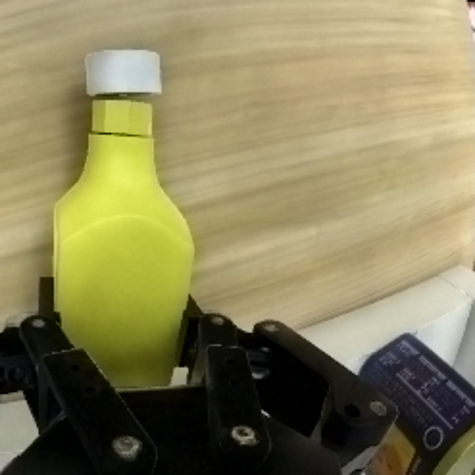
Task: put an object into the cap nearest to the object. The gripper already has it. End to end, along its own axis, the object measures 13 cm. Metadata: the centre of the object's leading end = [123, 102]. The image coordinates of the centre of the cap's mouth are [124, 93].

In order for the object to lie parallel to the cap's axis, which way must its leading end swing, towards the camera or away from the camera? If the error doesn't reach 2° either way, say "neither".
Towards
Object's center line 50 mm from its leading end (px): [116, 236]
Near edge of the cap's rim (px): [124, 92]
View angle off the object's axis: 85.5°
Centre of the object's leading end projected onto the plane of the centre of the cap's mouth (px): [122, 93]
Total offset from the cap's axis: 2.2 mm
